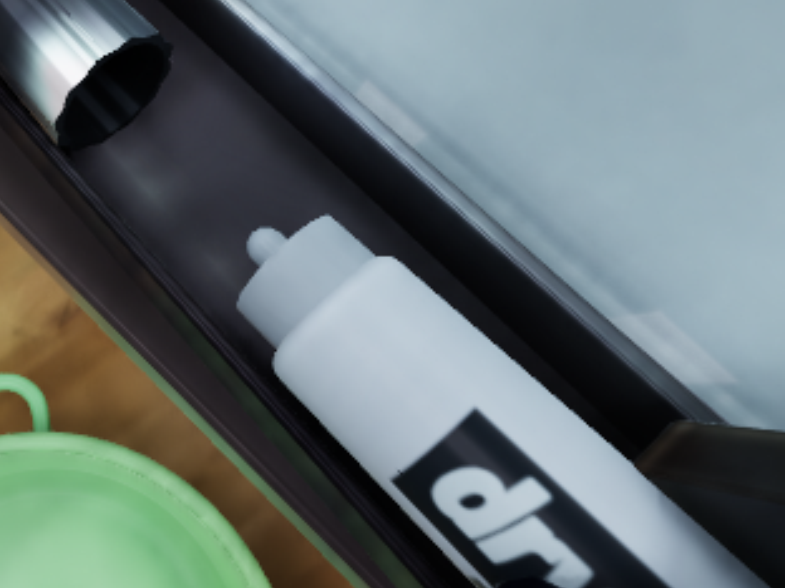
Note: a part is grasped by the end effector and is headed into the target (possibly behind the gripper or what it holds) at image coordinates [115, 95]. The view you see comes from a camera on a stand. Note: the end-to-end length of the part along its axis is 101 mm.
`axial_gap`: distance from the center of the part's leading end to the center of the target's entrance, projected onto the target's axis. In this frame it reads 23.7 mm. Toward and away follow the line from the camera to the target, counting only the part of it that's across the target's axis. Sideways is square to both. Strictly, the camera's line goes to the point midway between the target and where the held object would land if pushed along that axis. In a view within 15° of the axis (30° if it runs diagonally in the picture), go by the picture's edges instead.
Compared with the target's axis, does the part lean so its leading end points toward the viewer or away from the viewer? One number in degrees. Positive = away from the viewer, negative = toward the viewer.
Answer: 6
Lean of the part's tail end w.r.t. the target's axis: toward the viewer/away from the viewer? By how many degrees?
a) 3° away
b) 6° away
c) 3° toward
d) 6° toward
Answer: d
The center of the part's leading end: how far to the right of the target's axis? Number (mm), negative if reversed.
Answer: 0.5
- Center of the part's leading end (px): (252, 233)
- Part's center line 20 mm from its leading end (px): (391, 366)
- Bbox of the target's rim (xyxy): [64, 43, 164, 142]
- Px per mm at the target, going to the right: 8.2
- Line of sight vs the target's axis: 63°
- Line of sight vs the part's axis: 74°
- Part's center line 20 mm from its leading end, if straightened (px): (384, 371)
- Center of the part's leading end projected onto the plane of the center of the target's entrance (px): (122, 96)
